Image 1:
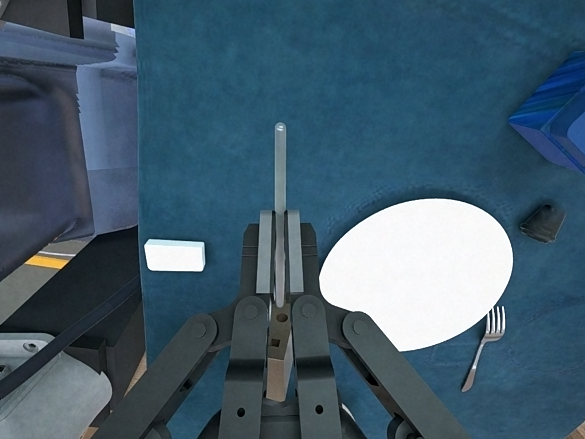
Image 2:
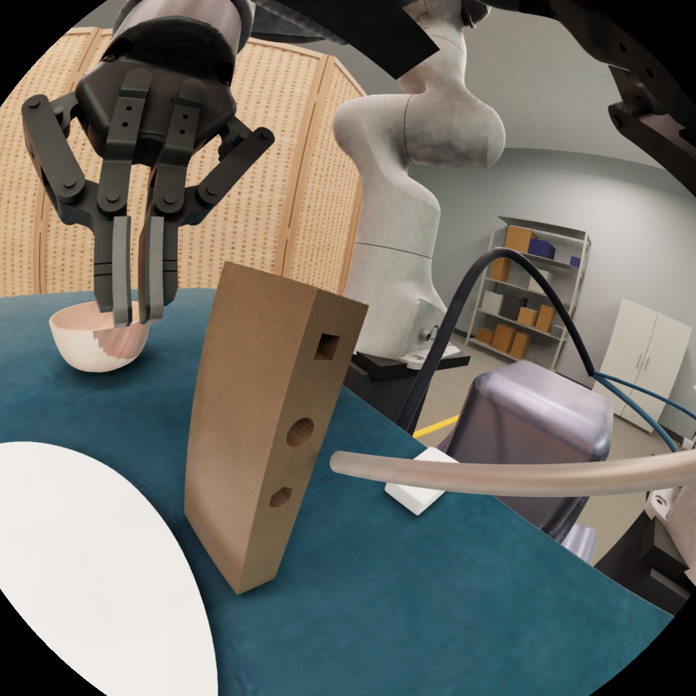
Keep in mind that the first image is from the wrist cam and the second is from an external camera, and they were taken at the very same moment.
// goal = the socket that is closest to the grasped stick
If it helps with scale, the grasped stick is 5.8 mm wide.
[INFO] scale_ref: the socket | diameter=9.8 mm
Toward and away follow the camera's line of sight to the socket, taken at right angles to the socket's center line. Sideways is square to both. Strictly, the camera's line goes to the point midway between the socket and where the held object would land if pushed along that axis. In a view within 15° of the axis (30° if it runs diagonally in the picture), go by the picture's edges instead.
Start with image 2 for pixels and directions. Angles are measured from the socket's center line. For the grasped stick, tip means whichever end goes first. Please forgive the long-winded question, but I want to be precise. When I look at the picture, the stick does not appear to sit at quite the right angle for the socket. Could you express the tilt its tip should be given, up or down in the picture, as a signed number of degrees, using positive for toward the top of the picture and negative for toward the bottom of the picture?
+19°
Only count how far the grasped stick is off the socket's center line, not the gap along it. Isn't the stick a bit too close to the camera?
No
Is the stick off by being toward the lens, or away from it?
Away from the lens, 2 mm.
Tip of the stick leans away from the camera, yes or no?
Yes
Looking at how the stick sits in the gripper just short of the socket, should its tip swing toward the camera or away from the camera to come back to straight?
Its tip should swing 22° toward the camera.
